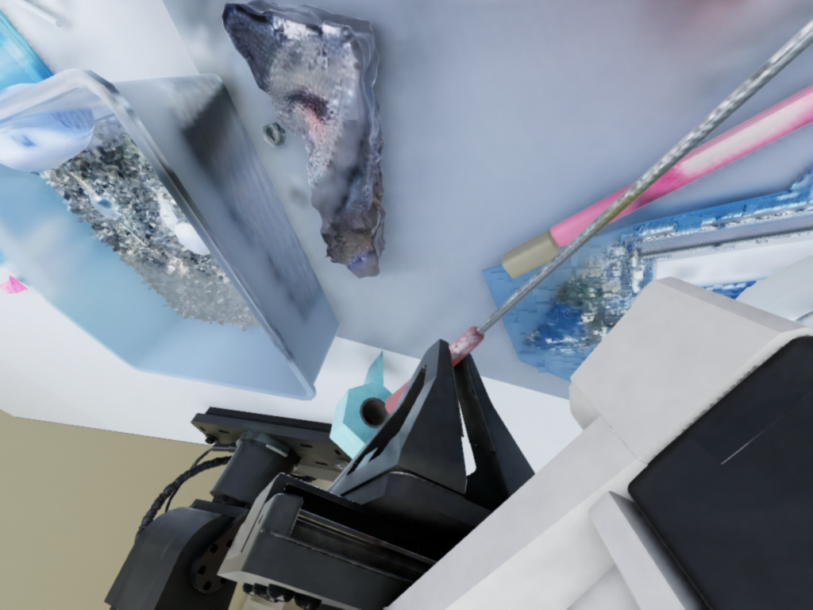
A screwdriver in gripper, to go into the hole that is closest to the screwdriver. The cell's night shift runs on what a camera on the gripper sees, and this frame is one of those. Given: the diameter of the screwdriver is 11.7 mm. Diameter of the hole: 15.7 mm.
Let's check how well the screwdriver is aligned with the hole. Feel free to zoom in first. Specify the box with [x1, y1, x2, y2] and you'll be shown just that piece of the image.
[340, 370, 440, 470]
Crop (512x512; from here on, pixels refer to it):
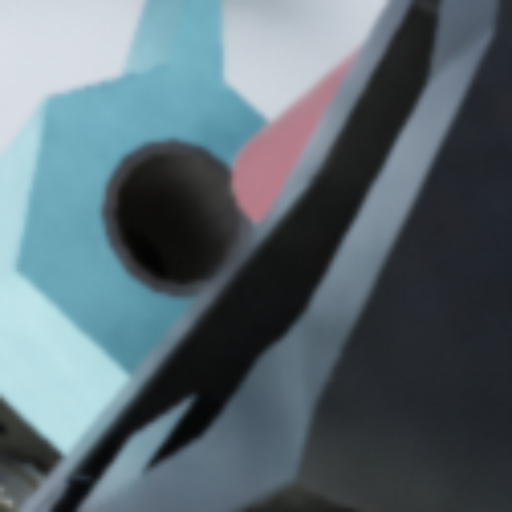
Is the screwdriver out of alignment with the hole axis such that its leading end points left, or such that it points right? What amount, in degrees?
left, 3 degrees
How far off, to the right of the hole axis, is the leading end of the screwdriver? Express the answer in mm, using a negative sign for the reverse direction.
7.6
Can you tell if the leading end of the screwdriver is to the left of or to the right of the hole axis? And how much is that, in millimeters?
right, 7.6 mm
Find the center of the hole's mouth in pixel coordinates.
x=178, y=216
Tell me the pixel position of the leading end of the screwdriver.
x=268, y=191
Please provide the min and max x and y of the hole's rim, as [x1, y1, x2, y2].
[114, 151, 240, 284]
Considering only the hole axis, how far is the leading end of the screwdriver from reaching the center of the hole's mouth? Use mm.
9.3 mm
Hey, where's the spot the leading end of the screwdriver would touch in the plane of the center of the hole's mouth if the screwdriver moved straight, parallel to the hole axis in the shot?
x=237, y=219
